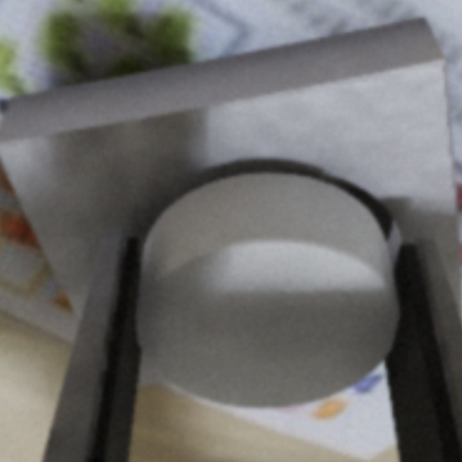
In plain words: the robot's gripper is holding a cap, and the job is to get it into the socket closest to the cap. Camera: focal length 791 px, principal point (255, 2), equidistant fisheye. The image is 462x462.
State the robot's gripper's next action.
Move the cap 3.5 mm to the right and 5.1 mm further from the camera. Then guide it straight in.
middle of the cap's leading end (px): (265, 267)
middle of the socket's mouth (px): (281, 264)
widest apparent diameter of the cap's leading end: 244 px
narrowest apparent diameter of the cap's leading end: 170 px
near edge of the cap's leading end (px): (257, 173)
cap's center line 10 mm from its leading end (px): (267, 301)
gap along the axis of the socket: 5.4 mm
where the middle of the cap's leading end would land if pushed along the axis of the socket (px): (264, 250)
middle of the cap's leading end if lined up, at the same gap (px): (282, 282)
